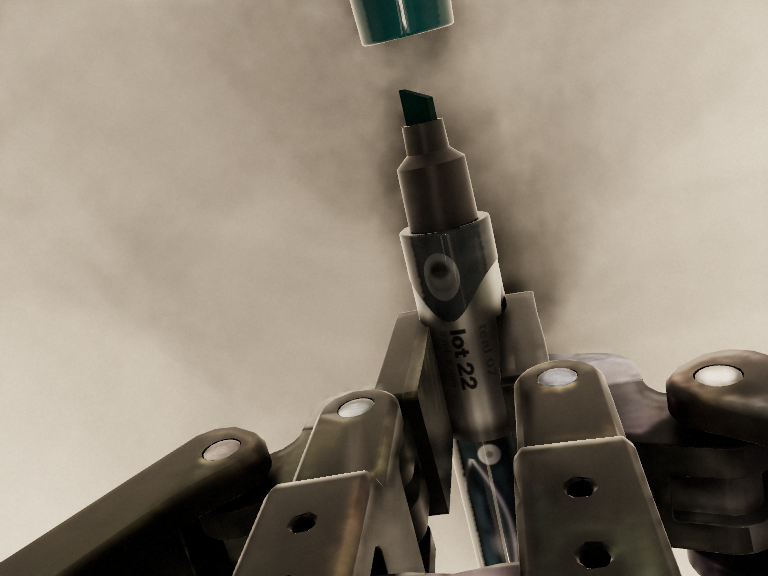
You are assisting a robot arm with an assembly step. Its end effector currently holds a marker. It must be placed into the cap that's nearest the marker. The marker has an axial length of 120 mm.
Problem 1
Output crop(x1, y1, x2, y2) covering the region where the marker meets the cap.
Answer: crop(200, 0, 540, 340)
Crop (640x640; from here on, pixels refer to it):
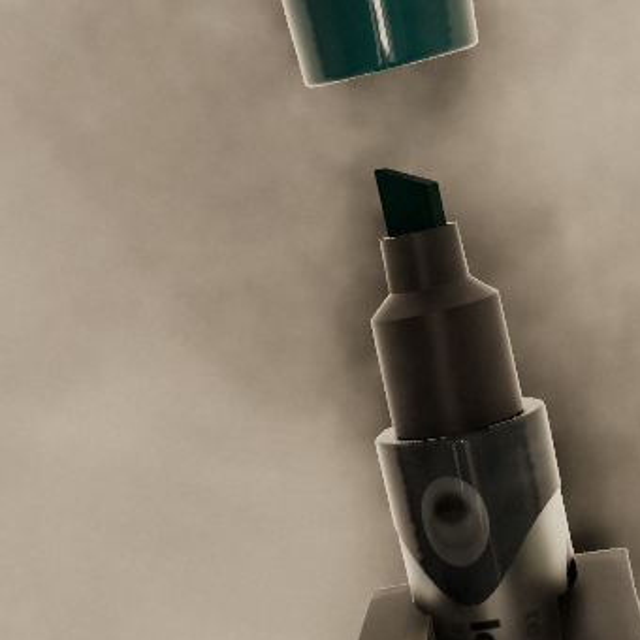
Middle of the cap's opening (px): (391, 66)
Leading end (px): (395, 165)
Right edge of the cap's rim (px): (464, 48)
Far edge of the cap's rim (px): (391, 65)
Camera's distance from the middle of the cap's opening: 13.2 cm
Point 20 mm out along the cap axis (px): (437, 277)
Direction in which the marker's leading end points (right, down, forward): [-0.23, -0.94, -0.24]
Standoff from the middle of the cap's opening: 8.2 mm
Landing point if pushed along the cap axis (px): (374, 72)
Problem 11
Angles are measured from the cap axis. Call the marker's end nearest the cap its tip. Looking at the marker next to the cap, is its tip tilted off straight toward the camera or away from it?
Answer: Its tip is tilted off away from the camera.
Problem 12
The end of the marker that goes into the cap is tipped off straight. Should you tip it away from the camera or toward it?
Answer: toward
